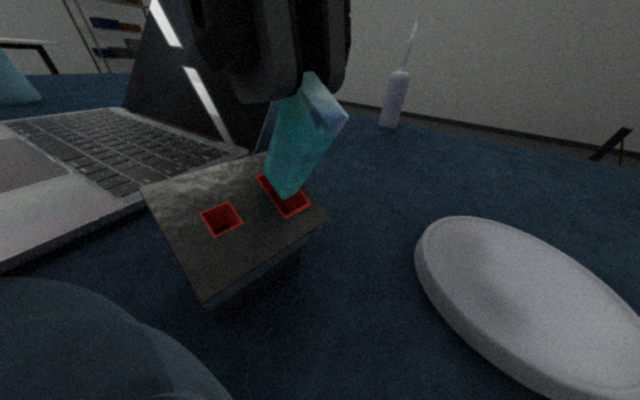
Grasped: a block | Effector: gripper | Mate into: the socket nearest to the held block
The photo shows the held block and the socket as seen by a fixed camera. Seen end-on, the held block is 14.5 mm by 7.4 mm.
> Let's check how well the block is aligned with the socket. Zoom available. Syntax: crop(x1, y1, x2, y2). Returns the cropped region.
crop(140, 20, 360, 240)
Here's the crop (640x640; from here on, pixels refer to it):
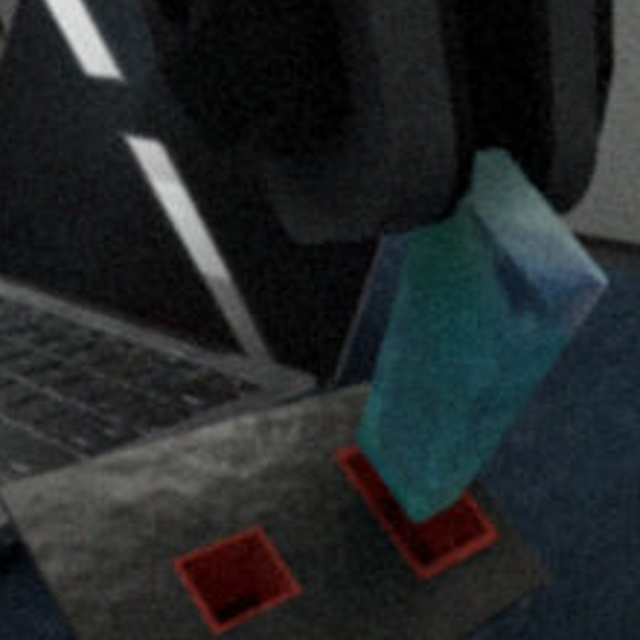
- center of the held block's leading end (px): (406, 472)
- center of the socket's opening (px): (418, 495)
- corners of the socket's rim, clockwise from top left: (343, 458), (415, 432), (489, 531), (421, 568)
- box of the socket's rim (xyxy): [343, 432, 489, 568]
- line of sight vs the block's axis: 30 deg
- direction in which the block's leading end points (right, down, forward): [-0.39, 0.38, 0.84]
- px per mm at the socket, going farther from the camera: 5.7
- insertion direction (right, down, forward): [-0.38, 0.49, 0.79]
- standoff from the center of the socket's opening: 4 mm
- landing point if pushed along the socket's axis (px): (400, 487)

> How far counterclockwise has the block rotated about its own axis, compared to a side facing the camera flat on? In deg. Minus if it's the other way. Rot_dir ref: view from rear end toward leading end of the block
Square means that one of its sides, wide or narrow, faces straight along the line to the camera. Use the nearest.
-33

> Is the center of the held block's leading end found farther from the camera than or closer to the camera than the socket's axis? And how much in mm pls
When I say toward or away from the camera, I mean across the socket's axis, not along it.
0 mm

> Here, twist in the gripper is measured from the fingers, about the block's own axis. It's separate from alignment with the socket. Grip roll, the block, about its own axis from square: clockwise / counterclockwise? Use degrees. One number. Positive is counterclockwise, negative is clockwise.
6

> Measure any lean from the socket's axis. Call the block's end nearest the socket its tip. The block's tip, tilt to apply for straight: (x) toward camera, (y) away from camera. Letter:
x

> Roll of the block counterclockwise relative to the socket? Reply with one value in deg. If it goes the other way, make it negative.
3
